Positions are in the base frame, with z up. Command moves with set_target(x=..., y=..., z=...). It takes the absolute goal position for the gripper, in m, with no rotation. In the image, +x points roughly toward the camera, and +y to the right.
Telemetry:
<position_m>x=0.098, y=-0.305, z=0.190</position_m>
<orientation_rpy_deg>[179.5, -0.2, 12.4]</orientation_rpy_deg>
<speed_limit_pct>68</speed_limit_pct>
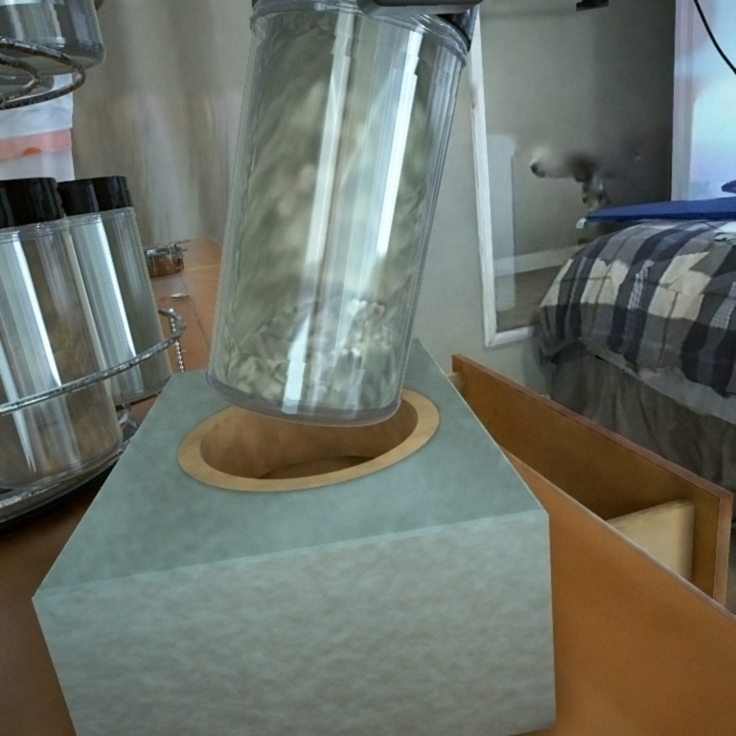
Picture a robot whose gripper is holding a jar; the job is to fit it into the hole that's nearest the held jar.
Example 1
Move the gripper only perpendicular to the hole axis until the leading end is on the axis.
set_target(x=0.098, y=-0.304, z=0.190)

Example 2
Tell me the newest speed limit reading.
68%

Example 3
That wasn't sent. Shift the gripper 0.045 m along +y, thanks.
set_target(x=0.098, y=-0.260, z=0.190)
